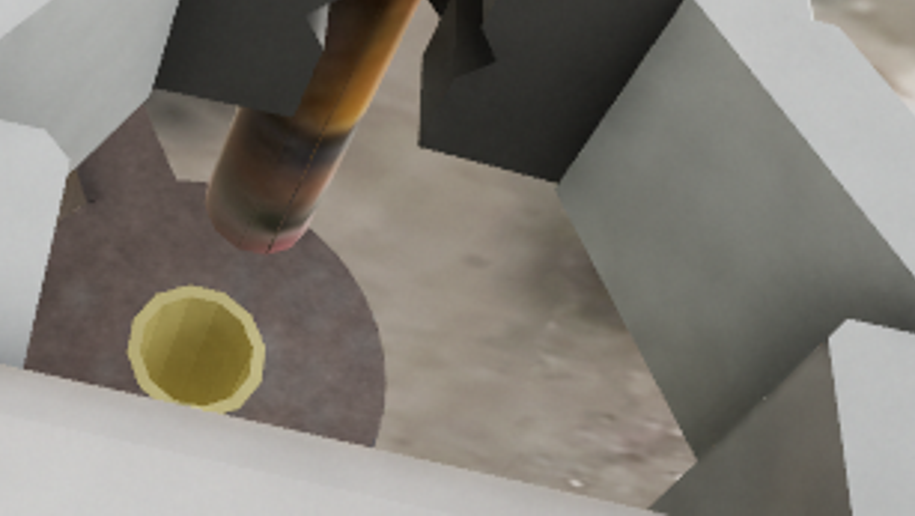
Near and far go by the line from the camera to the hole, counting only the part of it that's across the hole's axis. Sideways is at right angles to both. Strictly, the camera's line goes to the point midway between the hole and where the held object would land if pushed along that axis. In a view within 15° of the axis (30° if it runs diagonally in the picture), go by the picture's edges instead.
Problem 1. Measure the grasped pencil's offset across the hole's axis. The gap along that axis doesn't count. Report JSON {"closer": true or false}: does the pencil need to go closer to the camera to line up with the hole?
{"closer": false}
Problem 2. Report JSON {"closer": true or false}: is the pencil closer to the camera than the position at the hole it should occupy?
{"closer": true}
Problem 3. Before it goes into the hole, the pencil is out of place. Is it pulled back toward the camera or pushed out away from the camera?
Pulled back
